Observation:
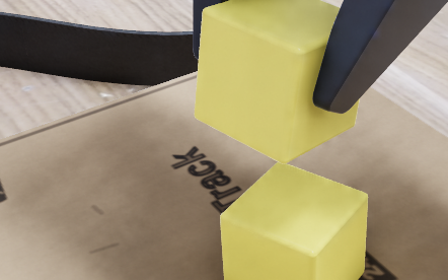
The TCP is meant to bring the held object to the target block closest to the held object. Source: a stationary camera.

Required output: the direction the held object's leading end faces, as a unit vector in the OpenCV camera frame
[-0.11, 0.87, 0.47]
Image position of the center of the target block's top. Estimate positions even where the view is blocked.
(294, 203)
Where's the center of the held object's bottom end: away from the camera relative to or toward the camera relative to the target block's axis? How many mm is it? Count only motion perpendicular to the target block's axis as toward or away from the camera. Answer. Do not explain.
toward, 0.8 mm
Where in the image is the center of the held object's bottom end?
(275, 123)
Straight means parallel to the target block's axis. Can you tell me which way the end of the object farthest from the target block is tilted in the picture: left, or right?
Right
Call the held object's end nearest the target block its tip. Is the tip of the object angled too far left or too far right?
Too far left
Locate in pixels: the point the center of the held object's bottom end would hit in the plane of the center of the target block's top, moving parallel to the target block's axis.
(276, 205)
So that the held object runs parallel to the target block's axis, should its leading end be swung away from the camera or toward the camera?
away
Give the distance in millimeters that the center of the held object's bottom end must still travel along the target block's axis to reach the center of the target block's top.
22.7 mm
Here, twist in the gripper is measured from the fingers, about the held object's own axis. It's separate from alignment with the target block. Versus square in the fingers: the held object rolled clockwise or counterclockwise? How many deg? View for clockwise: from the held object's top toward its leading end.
clockwise, 6°
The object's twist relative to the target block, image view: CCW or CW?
CW
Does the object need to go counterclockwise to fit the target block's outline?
Yes
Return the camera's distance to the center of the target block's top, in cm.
20.5 cm
